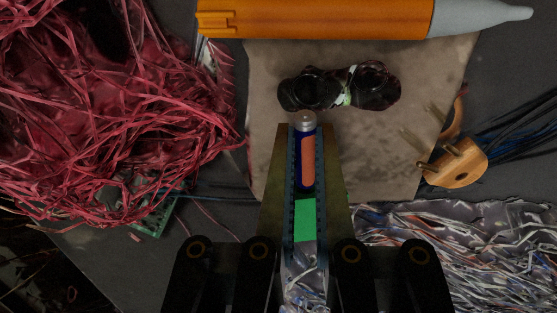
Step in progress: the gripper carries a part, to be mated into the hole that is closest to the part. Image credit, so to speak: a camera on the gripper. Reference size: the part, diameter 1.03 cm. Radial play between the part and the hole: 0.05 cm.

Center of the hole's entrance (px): (305, 187)
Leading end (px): (305, 182)
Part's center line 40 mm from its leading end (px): (305, 121)
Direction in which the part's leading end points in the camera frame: [0.06, 0.73, 0.68]
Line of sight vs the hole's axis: 51°
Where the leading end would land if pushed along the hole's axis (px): (305, 189)
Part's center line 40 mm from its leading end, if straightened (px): (307, 114)
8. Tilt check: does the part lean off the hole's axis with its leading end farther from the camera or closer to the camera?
Farther
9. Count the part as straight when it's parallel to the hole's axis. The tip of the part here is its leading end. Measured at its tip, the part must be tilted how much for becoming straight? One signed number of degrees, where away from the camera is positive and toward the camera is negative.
-9°
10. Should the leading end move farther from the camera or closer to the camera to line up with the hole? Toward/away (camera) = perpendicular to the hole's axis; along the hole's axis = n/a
Farther
